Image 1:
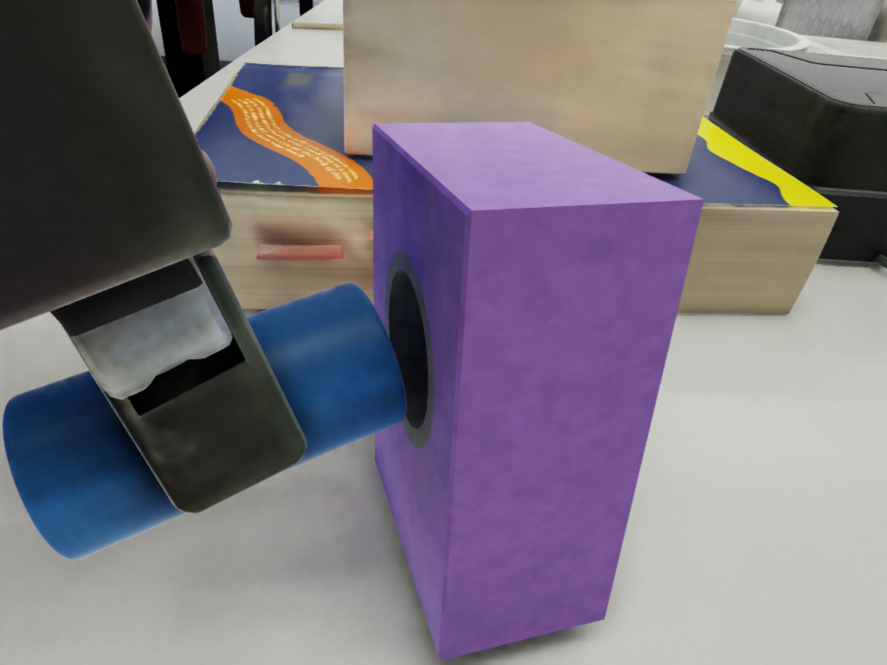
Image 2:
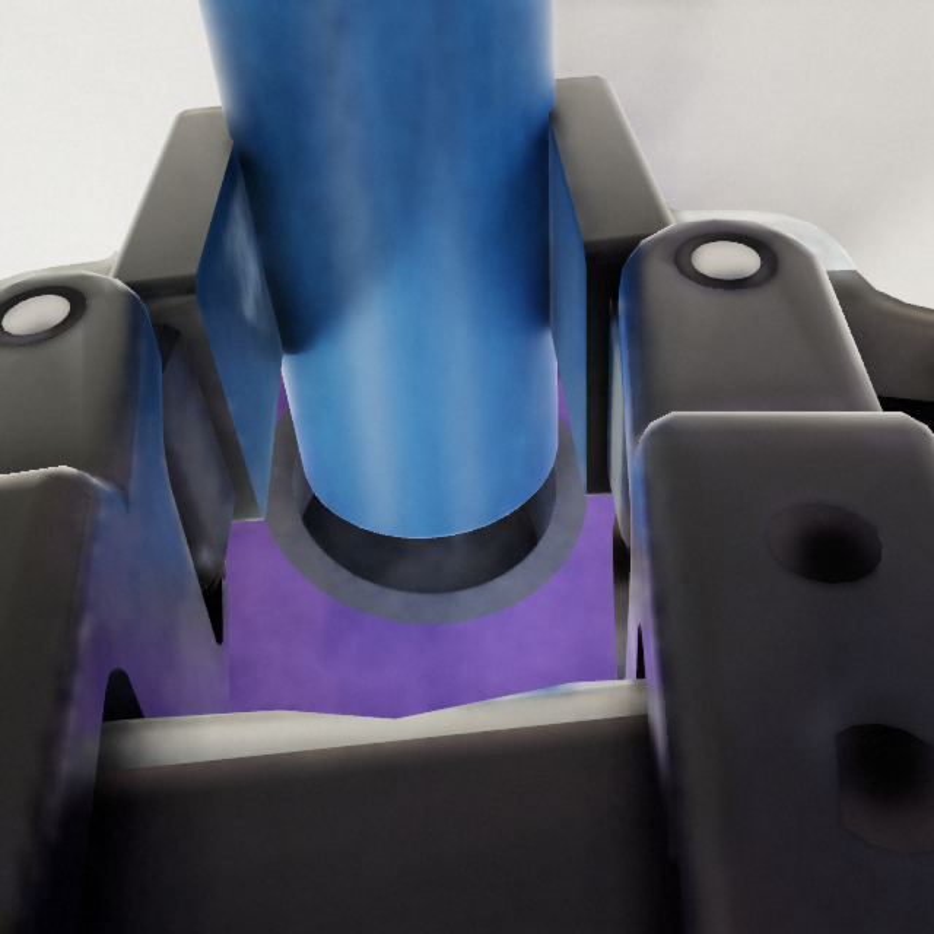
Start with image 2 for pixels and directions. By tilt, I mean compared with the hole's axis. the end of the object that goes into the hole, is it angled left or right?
right
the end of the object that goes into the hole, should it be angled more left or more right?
left
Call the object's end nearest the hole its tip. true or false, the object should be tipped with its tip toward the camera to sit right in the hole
false
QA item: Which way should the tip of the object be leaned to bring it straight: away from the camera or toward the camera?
The tip should be leaned 11° away from the camera.
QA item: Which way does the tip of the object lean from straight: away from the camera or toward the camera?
The tip leans 11° toward the camera.
